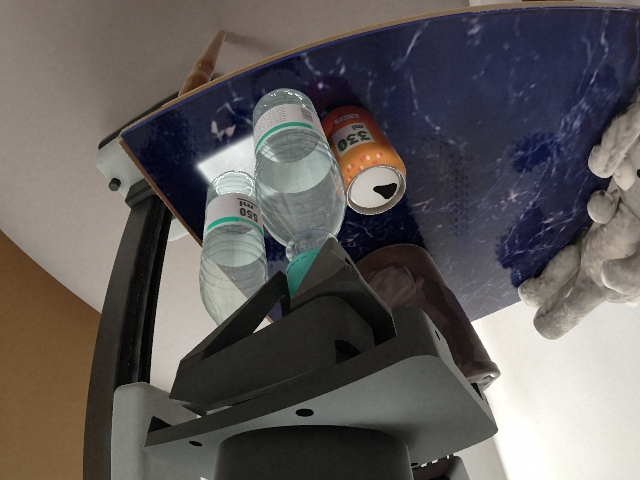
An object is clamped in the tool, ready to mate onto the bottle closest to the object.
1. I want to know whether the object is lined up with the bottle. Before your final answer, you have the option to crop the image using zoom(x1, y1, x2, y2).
zoom(230, 200, 360, 330)
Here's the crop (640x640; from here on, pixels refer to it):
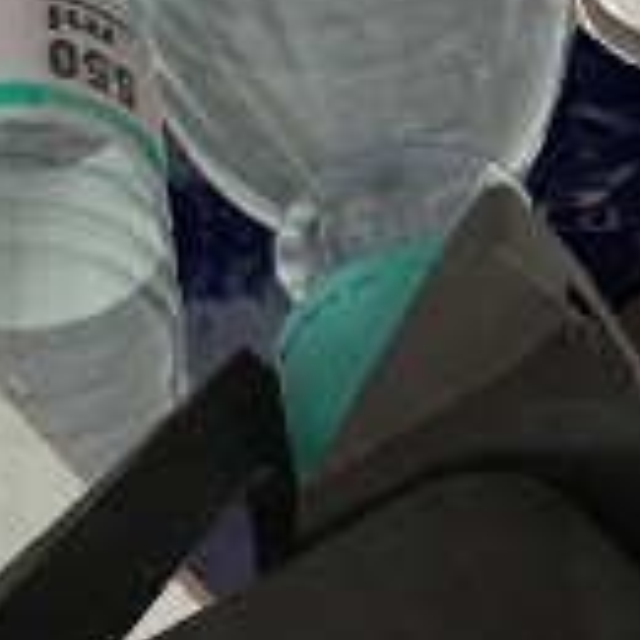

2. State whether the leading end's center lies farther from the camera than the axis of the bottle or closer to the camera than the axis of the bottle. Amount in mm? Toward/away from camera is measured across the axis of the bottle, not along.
13.2 mm closer

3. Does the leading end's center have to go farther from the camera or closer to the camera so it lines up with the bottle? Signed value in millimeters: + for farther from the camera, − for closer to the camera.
13.2
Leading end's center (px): (422, 339)
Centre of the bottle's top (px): (406, 247)
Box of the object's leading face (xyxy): [275, 237, 568, 428]
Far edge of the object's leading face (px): (441, 422)
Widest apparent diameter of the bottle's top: 261 px
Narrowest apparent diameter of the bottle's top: 170 px
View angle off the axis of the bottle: 49°
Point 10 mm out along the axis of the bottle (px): (420, 310)
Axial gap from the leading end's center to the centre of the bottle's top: 24.2 mm
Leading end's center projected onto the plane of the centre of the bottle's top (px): (387, 175)
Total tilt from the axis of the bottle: 1°
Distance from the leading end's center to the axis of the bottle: 13.2 mm
